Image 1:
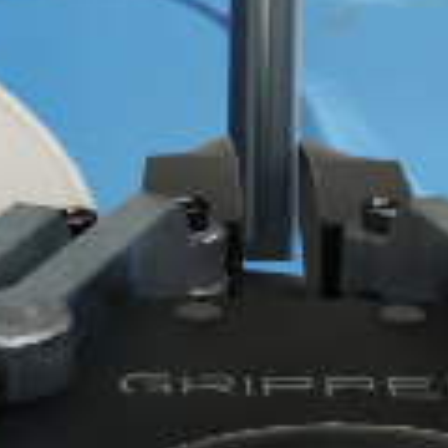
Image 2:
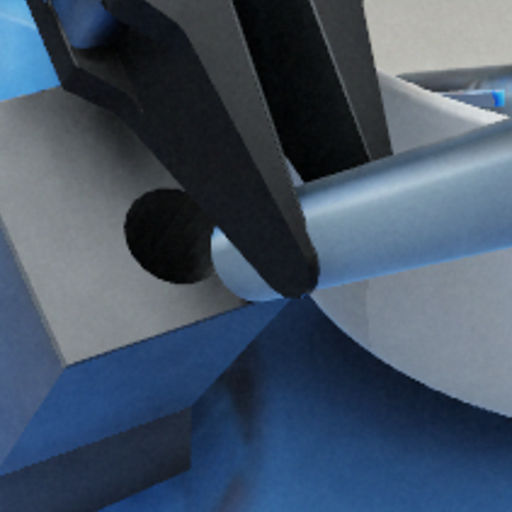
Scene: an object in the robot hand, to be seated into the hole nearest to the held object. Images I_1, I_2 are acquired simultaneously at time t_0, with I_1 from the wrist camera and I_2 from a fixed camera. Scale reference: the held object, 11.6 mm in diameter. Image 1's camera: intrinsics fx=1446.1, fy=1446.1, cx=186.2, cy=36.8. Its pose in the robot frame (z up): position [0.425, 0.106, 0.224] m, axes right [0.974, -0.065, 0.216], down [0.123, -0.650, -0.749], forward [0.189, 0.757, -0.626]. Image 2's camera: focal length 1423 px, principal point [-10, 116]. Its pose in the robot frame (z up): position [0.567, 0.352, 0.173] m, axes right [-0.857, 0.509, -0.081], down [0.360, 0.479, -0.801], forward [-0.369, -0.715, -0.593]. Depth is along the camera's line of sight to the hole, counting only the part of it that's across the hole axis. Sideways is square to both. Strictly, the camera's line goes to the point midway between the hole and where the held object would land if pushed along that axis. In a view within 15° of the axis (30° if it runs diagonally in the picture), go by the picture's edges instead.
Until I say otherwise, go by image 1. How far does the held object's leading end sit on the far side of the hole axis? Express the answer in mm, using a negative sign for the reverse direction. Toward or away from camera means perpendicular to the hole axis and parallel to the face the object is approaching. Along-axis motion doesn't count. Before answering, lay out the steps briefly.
Image 1: leading end at [262, 259], hole at [302, 301]
Image 2: leading end at [253, 252], hole at [175, 235]
Let g be the gap along the axis, d the offset away from image 1's camera, and s the offset to the right in image 1
s ≈ -7.2 mm
In image 1 it looks 5.3 mm out along the axis: 0.93 g + 0.38 d + 0.01 s = 5.3
In image 2 it looks 3.6 mm out along the axis: 0.53 g - 0.57 d - 0.63 s = 3.6
Solving: g = 3.7 mm, d = 5.1 mm
Answer: 5.1
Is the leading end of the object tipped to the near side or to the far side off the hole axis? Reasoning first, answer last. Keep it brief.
If it were straight, the object would be seen about 69° from end-on
It's seen about 87° from end-on
Its tail end leans 87 - 69 = 18° to the far side, so its leading end points to the near side
Answer: Near side
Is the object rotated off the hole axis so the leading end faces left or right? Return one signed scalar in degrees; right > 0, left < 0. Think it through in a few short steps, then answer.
Leading end at [262, 259]
30 mm back along its center line: [264, 69]
If it were straight, that would be at [289, 75]
The difference has a component of 27.4 px left
At about 6.42 px/mm, that's 27.4 / 6.42 = 4.3 mm
Its tail end leans asin(4.3 / 30) = 8° that way, so its leading end points right
Answer: 8
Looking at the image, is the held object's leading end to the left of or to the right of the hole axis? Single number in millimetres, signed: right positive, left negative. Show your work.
Leading end at [262, 259], hole at [302, 301]
Gap along the axis ≈ 3.7 mm
Pushed straight in, it lands at [258, 281]
Its miss has a component of 46.2 px left
Scale that way ≈ 6.44 px/mm
Offset = 46.2 / 6.44 = 7.2 mm
Answer: -7.2
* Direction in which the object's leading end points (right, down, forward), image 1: [-0.02, 0.99, -0.10]
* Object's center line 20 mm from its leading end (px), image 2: [358, 224]
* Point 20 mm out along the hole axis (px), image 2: [231, 155]
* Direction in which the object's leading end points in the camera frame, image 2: [-0.39, 0.23, 0.89]
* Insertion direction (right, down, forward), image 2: [-0.19, 0.51, 0.84]
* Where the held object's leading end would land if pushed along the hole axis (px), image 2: [243, 265]
